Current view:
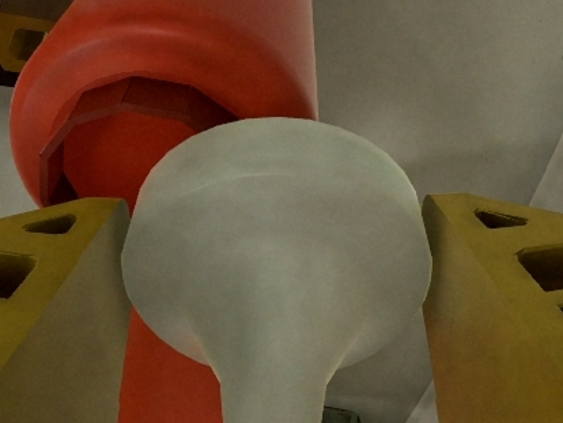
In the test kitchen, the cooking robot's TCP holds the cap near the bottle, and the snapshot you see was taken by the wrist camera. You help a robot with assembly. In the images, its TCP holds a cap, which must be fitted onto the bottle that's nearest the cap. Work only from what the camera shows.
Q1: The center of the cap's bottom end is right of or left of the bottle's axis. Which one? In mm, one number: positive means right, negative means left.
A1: 19.9
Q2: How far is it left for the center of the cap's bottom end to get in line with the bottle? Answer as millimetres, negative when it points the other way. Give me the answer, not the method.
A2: 19.9
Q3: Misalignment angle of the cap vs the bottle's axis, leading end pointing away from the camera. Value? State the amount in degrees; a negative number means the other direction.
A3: -1
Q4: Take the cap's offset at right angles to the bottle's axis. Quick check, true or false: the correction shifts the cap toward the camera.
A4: False
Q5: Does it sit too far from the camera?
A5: No.
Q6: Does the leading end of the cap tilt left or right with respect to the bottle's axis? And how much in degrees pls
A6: 0 degrees
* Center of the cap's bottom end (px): [277, 230]
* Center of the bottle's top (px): [144, 200]
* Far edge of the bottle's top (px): [136, 278]
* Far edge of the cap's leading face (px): [255, 320]
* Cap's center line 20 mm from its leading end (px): [274, 334]
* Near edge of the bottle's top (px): [154, 106]
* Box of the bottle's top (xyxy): [38, 106, 256, 280]
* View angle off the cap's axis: 41 degrees
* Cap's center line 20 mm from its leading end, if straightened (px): [274, 332]
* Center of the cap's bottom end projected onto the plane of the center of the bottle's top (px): [278, 199]
